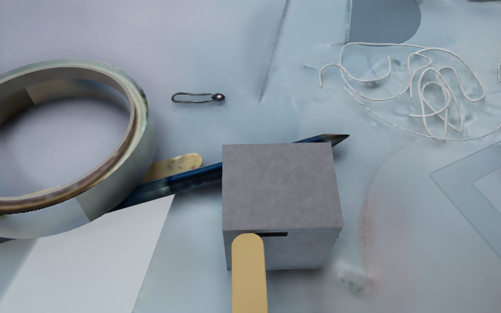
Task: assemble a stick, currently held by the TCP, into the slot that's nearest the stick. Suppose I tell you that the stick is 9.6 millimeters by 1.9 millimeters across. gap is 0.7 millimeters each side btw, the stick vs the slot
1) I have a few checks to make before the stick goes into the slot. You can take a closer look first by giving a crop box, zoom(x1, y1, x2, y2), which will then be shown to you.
zoom(190, 193, 310, 313)
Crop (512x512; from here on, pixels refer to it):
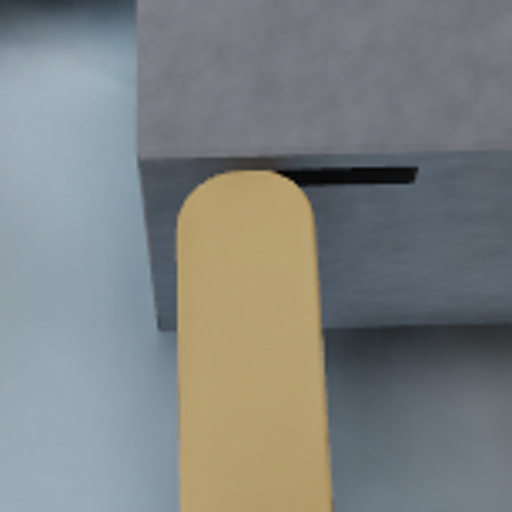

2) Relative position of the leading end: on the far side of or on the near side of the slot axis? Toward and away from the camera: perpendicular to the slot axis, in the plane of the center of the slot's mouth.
Near side

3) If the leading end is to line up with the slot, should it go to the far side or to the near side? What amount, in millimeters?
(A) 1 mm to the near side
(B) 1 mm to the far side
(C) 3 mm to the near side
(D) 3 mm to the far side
D

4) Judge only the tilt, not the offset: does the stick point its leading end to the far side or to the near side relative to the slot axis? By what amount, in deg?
6 deg to the far side

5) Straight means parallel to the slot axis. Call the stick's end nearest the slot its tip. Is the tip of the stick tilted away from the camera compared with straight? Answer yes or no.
yes

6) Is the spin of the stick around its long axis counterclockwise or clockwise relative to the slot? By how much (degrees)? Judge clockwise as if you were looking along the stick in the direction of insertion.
7 deg counterclockwise

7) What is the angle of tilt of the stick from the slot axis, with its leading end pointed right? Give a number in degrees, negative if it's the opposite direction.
-1

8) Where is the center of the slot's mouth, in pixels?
(340,176)

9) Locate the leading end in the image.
(244,176)

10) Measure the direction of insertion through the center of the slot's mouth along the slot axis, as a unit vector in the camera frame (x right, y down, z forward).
[-0.03, -0.85, 0.53]

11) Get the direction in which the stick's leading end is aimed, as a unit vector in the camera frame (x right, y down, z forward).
[-0.04, -0.79, 0.62]

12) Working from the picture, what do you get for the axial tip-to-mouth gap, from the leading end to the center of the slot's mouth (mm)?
1

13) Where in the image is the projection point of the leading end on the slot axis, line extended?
(341,188)

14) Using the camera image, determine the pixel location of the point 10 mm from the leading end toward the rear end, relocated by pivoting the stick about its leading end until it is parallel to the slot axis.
(248,314)

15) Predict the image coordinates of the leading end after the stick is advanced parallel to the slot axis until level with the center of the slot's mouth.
(243,163)

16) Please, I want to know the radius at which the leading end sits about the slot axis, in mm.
8
